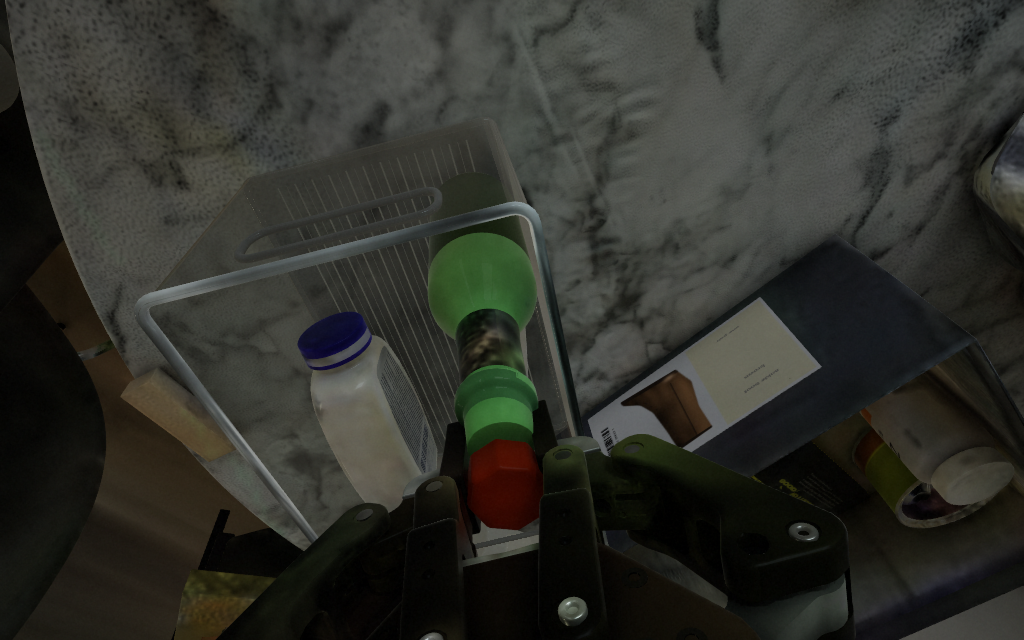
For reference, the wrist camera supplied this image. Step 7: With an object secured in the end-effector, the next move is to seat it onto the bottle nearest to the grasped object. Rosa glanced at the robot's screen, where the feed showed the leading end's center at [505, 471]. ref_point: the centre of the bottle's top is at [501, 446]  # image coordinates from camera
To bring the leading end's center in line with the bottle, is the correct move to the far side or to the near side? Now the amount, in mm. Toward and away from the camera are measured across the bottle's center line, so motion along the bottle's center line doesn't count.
Near side, 4.3 mm
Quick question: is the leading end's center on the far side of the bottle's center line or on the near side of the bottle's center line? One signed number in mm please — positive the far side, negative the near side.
4.3
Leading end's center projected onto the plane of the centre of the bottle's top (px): [503, 455]
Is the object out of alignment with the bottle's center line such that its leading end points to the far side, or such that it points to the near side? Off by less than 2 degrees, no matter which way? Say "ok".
Far side
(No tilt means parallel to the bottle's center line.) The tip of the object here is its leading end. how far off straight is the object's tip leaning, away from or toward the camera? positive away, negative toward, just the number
+14.7°
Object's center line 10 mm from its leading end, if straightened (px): [508, 498]
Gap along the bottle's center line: 6.4 mm
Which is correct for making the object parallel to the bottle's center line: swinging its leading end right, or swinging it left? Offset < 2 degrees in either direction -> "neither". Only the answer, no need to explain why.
neither
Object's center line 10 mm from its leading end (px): [507, 492]
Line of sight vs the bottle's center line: 48.4 degrees
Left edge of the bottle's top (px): [467, 451]
